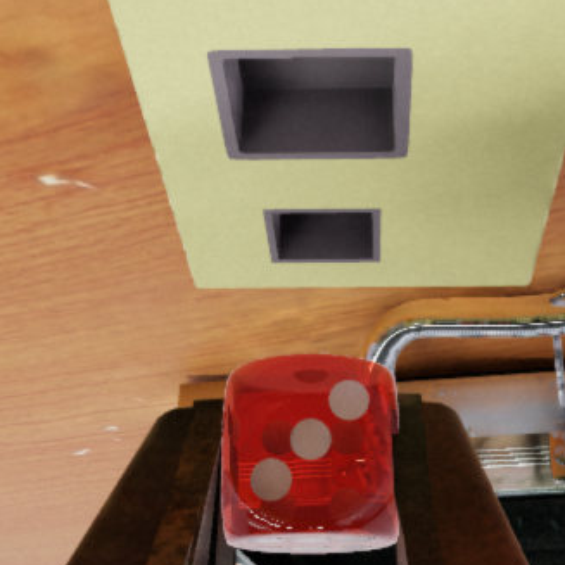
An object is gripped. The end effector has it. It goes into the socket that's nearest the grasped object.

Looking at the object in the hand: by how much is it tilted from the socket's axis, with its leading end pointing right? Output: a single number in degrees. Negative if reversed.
-1

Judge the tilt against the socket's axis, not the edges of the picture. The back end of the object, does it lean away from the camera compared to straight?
Yes

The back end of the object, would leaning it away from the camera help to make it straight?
No

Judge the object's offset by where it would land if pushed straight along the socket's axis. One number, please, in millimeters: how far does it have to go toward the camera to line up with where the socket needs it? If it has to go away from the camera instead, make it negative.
-2 mm

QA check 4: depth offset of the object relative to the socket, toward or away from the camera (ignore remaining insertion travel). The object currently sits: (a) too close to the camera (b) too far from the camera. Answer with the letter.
a

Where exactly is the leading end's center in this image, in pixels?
(311, 373)

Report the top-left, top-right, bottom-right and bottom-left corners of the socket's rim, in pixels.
(221, 58), (398, 56), (395, 151), (239, 153)

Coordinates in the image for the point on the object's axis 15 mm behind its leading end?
(311, 534)

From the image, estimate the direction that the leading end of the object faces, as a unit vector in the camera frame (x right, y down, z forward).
[-0.01, -0.90, 0.43]

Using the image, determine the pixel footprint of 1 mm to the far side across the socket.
5.0

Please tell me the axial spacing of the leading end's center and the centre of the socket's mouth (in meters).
0.033 m

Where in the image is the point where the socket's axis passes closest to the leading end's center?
(308, 381)

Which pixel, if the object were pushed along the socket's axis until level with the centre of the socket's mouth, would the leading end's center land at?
(316, 98)
